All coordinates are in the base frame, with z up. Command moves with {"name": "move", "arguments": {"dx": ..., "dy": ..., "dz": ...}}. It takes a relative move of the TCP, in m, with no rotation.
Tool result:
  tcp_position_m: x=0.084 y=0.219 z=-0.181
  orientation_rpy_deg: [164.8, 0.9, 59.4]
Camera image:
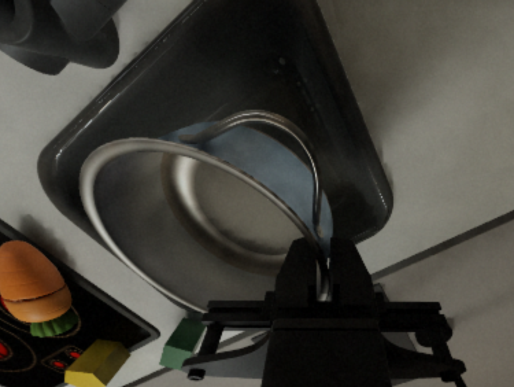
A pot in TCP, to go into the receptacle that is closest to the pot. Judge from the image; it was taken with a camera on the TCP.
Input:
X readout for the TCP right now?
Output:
0.084

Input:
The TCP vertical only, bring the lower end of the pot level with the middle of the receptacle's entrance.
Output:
{"name": "move", "arguments": {"dx": 0.000, "dy": 0.000, "dz": -0.029}}
